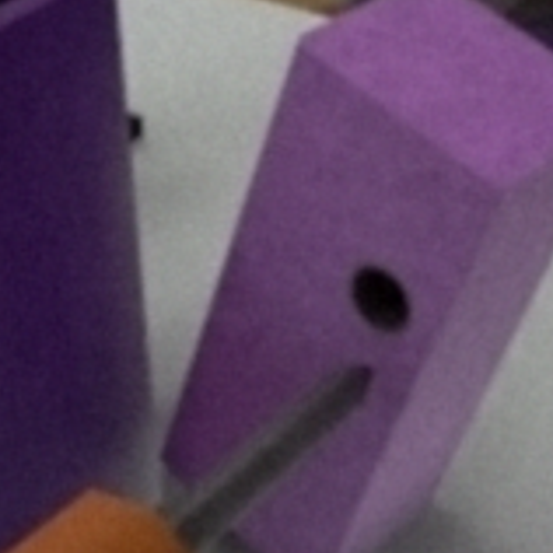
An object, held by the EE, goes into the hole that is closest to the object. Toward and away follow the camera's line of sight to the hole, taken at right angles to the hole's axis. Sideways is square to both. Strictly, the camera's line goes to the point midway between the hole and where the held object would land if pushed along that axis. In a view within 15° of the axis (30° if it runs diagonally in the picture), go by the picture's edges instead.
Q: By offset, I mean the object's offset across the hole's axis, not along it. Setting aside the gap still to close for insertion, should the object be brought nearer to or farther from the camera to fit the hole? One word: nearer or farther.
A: nearer

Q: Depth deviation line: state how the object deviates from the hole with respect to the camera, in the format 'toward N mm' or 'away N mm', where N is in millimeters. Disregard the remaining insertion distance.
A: away 6.4 mm

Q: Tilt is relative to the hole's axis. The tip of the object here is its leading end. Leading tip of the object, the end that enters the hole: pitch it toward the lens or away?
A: Toward the lens

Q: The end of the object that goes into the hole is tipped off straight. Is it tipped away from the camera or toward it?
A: away

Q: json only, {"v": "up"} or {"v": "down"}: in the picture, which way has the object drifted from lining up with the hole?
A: {"v": "down"}

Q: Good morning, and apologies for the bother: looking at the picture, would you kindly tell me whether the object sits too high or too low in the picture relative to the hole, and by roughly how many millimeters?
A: Too low, by 5.4 mm

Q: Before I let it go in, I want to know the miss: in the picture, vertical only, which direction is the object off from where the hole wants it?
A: Down
